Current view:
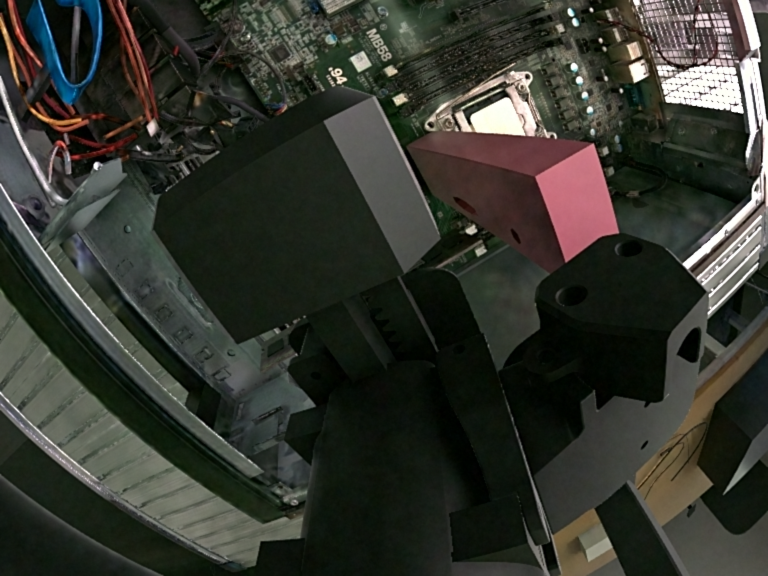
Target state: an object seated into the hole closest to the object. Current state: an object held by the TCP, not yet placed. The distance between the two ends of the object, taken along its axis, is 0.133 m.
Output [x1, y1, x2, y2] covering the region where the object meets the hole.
[370, 150, 550, 330]
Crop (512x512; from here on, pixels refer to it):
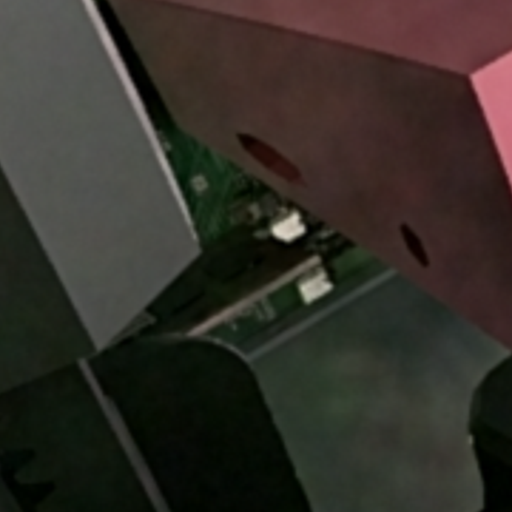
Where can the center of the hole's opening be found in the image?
(268, 158)
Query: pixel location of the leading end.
(280, 240)
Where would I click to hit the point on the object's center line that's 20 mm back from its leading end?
(195, 290)
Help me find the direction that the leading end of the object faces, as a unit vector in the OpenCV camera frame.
[0.86, -0.51, 0.06]
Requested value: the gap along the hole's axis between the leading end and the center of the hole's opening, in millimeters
7.3
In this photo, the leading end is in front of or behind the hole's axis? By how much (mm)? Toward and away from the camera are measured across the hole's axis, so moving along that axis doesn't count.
Can't tell exactly from this view: probably between 6.0 mm in front and 6.0 mm behind. I'd look again from closer, or from another side.
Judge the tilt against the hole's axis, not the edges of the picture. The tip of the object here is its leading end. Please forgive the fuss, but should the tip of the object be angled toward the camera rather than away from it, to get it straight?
Yes
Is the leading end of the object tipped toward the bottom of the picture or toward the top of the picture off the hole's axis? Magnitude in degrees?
0°
